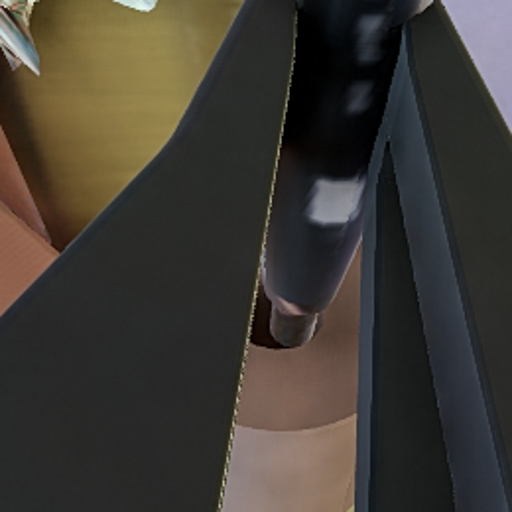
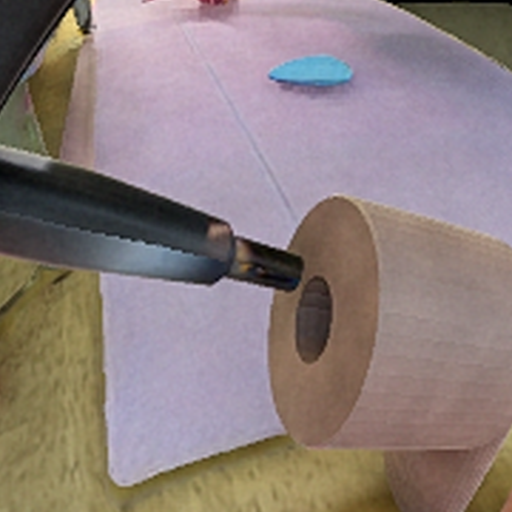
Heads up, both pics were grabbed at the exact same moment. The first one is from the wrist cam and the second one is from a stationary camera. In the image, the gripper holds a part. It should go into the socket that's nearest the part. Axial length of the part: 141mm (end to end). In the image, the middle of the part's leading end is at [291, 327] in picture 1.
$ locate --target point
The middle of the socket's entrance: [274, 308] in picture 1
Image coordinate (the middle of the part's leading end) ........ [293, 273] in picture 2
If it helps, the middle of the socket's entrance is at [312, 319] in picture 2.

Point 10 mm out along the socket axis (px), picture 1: [281, 262]
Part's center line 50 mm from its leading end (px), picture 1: [336, 96]
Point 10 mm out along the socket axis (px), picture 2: [247, 311]
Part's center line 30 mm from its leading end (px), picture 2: [80, 215]
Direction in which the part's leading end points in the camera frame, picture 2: [0.85, 0.18, 0.49]
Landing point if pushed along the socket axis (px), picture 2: [325, 279]
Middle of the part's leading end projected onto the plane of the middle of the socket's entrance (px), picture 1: [288, 349]

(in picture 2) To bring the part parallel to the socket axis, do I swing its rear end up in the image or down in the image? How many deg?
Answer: Down, 6 degrees

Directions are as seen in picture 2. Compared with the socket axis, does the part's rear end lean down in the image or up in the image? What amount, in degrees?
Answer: Up, 6 degrees

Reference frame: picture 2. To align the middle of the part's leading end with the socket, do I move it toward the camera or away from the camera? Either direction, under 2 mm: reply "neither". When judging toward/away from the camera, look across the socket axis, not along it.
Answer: Away

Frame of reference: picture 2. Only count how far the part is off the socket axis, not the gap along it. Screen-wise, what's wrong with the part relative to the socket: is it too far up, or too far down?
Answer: It's too far up on the screen.

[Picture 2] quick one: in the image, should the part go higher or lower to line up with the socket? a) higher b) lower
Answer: b

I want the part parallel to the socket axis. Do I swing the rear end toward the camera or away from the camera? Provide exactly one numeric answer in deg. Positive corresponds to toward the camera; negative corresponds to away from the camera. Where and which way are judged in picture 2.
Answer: -5

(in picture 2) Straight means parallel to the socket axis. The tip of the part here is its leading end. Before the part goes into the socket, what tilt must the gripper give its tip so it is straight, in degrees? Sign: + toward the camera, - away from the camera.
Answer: +5°
